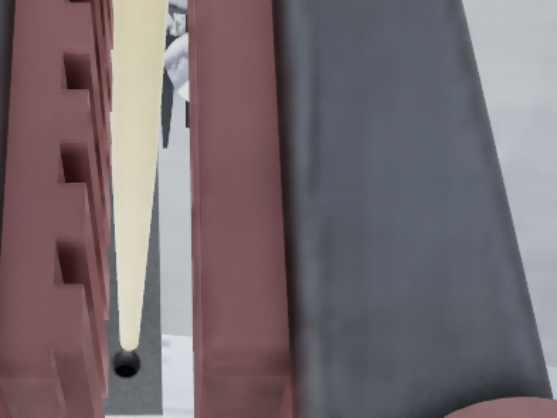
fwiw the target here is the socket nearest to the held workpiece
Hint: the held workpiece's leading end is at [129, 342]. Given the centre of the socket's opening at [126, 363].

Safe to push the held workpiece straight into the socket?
No. Swing the held workpiece's back end 3° toward the bottom of the picture, pivoting on its leading end. Shift the held workpiece 2.4 mm toward the bottom of the picture. Then push it straight in.
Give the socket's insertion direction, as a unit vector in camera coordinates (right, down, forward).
[-0.01, 0.32, 0.95]
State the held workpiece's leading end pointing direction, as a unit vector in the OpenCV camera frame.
[0.00, 0.37, 0.93]
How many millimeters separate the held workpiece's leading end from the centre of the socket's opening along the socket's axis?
Can't tell exactly from nearly end-on: about 0 to 31 mm. A look from the side would help.
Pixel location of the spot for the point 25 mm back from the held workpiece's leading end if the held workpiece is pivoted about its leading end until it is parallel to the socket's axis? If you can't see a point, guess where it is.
[131, 320]
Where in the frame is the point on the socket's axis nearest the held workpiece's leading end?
[127, 353]
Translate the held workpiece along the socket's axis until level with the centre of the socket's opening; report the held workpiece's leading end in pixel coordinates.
[128, 352]
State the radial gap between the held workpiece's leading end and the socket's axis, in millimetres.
2.4
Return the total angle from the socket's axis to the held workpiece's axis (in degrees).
3
